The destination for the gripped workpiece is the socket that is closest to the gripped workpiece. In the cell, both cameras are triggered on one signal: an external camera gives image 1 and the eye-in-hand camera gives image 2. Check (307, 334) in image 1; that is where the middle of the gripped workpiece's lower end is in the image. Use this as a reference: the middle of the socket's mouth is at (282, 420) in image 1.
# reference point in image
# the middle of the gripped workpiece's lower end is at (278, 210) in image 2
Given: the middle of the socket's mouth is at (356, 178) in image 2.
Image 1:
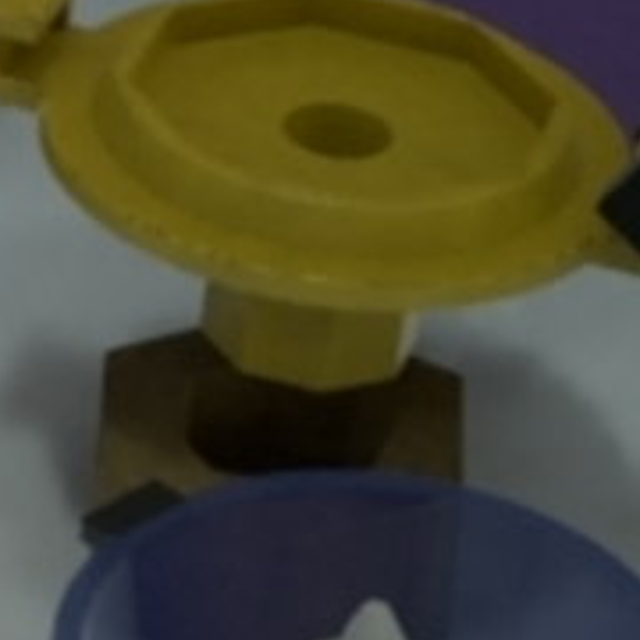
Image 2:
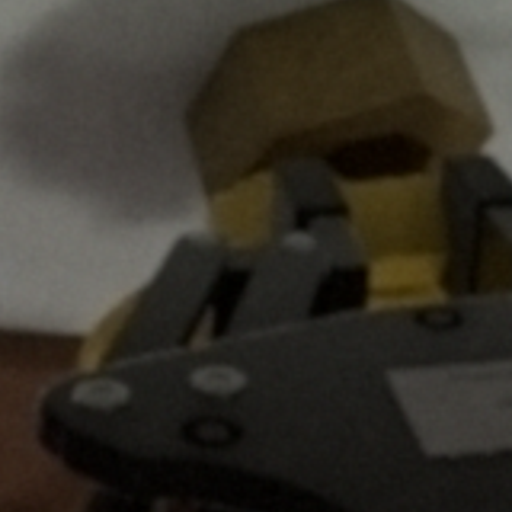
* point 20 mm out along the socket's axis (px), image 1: (295, 278)
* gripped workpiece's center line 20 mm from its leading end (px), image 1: (329, 187)
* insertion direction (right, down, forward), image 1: [-0.08, 0.82, 0.57]
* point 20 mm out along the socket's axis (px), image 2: (392, 281)
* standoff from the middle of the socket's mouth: 0.29 cm
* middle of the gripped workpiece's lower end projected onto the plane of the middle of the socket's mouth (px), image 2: (274, 195)
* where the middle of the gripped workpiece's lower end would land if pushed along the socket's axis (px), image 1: (305, 354)
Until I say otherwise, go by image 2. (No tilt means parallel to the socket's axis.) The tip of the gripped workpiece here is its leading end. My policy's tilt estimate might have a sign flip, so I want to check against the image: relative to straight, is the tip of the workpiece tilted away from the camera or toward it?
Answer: The tip is tilted away from the camera.
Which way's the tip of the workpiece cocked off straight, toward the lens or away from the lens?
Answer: Away
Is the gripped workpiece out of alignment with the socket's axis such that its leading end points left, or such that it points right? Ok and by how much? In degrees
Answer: right, 4 degrees
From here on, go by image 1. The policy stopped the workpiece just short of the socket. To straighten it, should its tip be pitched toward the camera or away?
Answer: Its tip should be pitched away from the camera.
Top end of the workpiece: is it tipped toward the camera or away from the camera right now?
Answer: away
